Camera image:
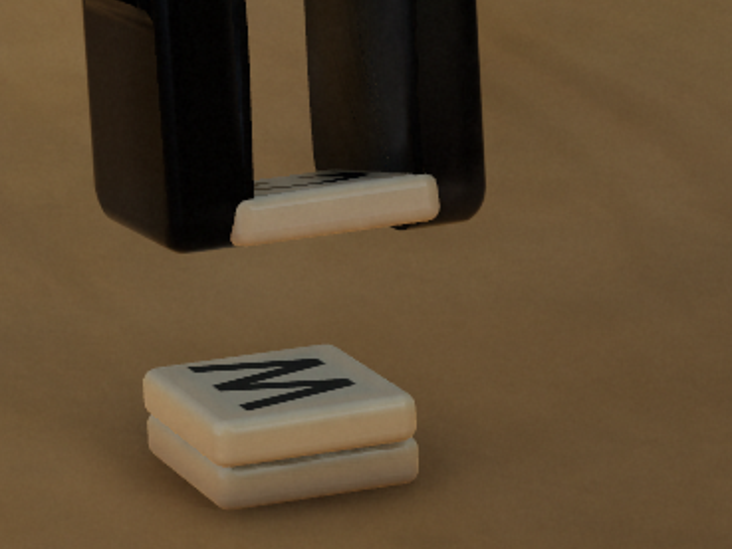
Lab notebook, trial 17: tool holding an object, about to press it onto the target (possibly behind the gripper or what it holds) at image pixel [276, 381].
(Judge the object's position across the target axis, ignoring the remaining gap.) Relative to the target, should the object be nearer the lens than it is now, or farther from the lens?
Nearer

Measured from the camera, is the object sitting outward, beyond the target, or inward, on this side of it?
Outward

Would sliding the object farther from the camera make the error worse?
Yes

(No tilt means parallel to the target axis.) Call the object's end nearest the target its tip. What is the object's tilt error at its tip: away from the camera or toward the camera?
The tip is off by 10° toward the camera.

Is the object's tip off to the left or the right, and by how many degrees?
The right, 4°

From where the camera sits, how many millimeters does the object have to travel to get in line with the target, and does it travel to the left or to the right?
2.9 mm, to the left

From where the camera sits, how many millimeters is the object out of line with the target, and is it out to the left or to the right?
2.9 mm, to the right

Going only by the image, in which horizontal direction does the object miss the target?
Rightward
